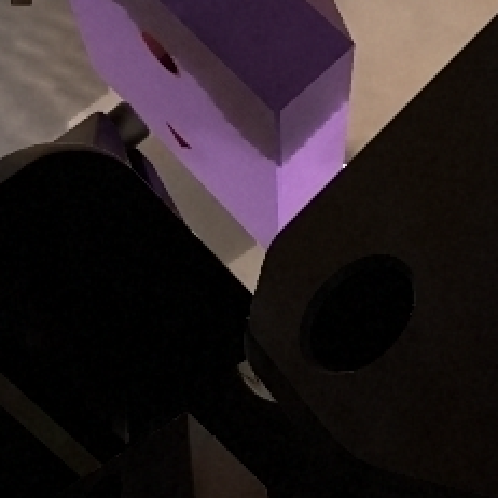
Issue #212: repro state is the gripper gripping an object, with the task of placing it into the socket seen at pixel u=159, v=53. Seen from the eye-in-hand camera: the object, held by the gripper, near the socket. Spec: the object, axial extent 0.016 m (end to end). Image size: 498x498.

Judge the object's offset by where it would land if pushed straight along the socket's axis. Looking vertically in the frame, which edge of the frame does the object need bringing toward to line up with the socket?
The top edge
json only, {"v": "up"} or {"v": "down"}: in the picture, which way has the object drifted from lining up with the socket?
{"v": "down"}
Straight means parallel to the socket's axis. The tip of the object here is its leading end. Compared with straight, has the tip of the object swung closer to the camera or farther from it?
closer
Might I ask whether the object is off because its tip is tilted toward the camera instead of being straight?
Yes
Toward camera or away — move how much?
15.7 mm away from the camera.
